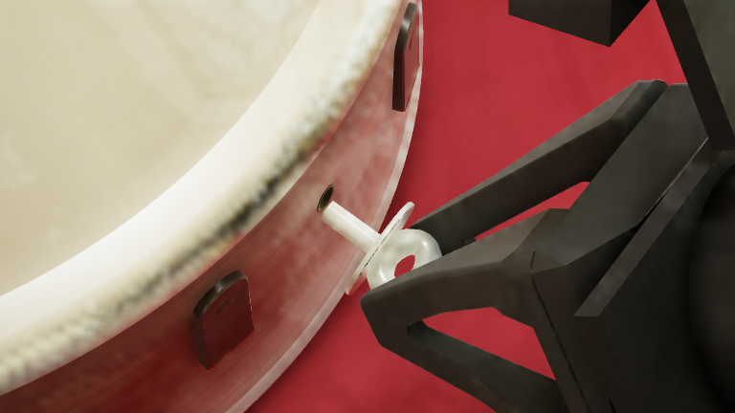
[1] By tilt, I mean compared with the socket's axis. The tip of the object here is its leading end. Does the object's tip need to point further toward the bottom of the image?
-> Yes
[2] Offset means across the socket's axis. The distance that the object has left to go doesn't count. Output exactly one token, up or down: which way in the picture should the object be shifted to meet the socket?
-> up
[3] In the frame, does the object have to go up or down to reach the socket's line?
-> It has to go up in the frame.
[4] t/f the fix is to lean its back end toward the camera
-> true
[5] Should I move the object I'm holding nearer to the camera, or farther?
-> I should move it farther.
